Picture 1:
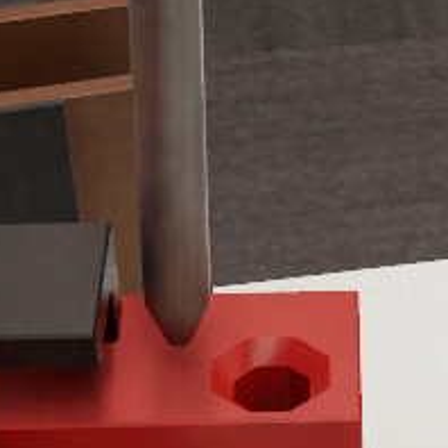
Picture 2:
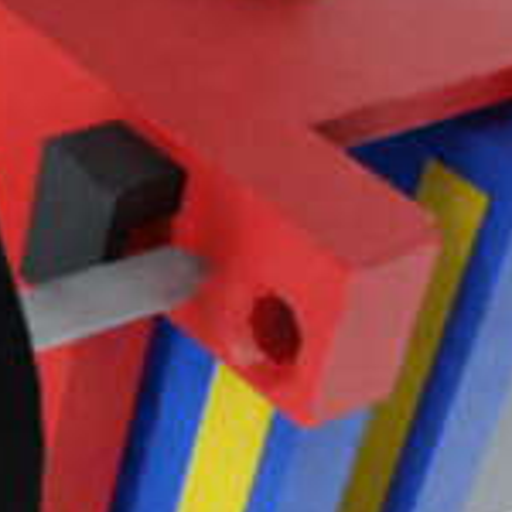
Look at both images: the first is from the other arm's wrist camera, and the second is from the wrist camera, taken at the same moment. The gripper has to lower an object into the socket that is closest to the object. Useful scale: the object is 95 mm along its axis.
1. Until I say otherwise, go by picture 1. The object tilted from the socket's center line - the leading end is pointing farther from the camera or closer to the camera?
Closer

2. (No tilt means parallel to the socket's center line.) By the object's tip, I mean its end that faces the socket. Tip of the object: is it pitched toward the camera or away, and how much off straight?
Toward, 3°

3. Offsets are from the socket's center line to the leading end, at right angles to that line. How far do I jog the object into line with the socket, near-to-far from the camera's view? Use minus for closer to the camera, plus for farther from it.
-4.2 mm

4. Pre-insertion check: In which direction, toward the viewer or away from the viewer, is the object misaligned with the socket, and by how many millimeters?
Away from the viewer, 4.2 mm

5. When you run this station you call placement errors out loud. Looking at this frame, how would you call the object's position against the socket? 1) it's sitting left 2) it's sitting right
1

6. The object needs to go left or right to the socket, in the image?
Right

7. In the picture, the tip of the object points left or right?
left

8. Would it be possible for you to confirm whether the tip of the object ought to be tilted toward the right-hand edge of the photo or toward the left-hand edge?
It ought to be tilted toward the right-hand edge.
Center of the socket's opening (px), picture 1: (270, 373)
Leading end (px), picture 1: (179, 342)
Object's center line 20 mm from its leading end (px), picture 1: (171, 159)
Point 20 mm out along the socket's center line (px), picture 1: (258, 197)
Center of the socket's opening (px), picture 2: (261, 333)
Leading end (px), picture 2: (203, 265)
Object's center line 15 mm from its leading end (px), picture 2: (100, 298)
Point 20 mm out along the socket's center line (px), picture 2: (116, 386)
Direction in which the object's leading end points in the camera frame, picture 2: [0.75, -0.25, 0.62]
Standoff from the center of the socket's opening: 1.4 mm
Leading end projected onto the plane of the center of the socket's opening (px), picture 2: (212, 262)
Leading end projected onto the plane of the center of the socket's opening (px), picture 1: (180, 353)
